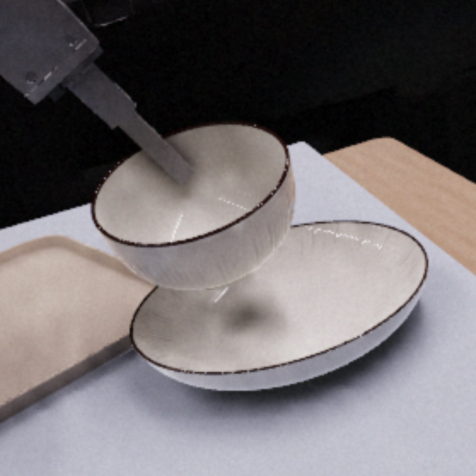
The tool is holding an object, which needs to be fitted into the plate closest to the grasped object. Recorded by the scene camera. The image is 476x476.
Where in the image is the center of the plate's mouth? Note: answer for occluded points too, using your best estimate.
[278, 284]

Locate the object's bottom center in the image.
[224, 260]

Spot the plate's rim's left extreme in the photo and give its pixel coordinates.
[131, 328]

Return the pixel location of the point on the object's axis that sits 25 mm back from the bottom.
[211, 230]

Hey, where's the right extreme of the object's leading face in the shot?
[265, 246]

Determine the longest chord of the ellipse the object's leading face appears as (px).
89

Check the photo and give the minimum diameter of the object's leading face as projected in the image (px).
54

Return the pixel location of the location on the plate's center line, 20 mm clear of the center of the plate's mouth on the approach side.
[270, 254]

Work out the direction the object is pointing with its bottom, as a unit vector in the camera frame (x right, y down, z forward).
[0.18, 0.73, 0.66]

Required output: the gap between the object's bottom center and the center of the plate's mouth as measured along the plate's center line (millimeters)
10.1

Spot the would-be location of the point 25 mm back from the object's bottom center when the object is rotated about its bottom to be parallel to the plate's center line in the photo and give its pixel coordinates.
[212, 224]

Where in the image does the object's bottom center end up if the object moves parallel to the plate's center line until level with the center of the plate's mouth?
[228, 274]

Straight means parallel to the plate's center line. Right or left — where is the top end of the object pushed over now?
It is pushed over to the left.

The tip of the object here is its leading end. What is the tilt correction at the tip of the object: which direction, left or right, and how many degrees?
Left, 3°

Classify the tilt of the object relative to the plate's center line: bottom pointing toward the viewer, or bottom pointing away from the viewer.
away

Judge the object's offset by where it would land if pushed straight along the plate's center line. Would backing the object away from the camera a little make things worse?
Yes

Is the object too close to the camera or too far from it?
Too far
